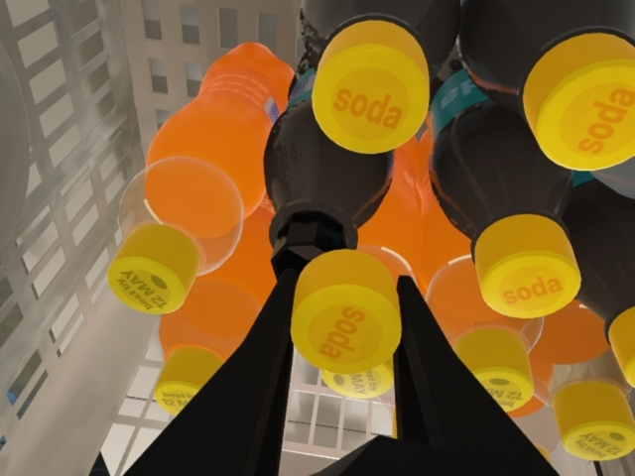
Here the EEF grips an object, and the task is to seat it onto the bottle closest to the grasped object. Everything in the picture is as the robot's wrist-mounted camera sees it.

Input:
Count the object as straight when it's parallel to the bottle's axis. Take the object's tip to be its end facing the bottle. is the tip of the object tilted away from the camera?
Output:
yes

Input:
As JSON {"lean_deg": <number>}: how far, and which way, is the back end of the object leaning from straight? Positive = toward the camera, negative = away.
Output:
{"lean_deg": 13}

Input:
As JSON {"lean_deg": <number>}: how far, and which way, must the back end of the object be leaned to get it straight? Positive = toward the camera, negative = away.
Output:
{"lean_deg": -13}

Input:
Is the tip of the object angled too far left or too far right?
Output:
Too far left

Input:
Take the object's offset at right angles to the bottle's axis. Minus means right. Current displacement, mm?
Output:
-12.4 mm

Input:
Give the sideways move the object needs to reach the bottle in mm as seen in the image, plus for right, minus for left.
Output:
-12.4 mm

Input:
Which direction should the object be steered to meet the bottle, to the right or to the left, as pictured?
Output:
It should be steered to the left.

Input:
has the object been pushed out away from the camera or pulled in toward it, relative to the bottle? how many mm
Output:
pulled in toward the camera, 7.8 mm
